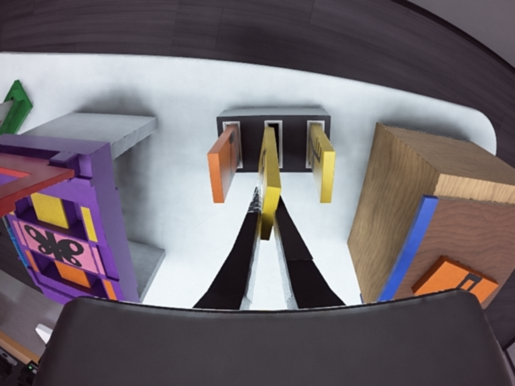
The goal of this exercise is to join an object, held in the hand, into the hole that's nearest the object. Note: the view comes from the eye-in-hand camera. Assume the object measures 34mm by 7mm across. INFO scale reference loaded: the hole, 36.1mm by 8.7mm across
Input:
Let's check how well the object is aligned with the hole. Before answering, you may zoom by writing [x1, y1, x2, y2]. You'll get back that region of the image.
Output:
[190, 100, 360, 270]
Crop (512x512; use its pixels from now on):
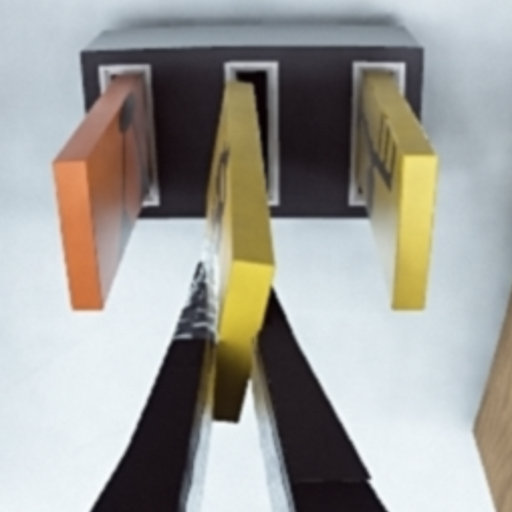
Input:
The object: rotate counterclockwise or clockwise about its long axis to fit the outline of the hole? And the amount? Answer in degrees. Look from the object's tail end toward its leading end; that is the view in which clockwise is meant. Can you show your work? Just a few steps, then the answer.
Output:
Across its leading end, its midline runs from (216,138) to (242,142)
Matched to the hole, that would run from (216,141) to (242,140)
So it's rolled about 11° clockwise
Final answer: Counterclockwise, 11°
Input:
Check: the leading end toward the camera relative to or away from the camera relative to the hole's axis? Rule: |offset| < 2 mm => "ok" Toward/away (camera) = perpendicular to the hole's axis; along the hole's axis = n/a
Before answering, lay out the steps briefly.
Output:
Leading end at (229,140), hole at (252,135)
Gap along the axis ≈ 4.5 mm
Pushed straight in, it lands at (230,135)
Its miss has a component of 2.4 px away from the camera
Scale that way ≈ 3.46 px/mm
Offset = 2.4 / 3.46 = 0.7 mm
Final answer: ok
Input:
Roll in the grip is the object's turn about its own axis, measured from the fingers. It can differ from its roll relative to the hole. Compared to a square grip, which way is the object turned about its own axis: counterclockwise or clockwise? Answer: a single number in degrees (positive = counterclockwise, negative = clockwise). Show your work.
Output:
Across its leading end, its midline runs from (216,138) to (242,142)
Square in the fingers, that would run from (216,141) to (242,140)
So it's rolled about 10° clockwise
Final answer: -10
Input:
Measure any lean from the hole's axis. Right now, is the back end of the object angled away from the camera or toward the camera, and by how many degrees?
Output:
Away from the camera, 3 degrees
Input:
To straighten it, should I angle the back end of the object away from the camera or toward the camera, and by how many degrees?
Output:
Toward the camera, 3 degrees
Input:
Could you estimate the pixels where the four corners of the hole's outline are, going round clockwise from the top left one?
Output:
(231,69), (270,68), (272,199), (235,199)
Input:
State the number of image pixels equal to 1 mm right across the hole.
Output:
3.7
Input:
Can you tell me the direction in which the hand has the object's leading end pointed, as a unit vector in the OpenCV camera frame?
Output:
[0.02, -0.53, 0.85]
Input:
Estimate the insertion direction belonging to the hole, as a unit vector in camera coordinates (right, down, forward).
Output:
[0.08, -0.48, 0.88]
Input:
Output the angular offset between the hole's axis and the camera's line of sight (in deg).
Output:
18°
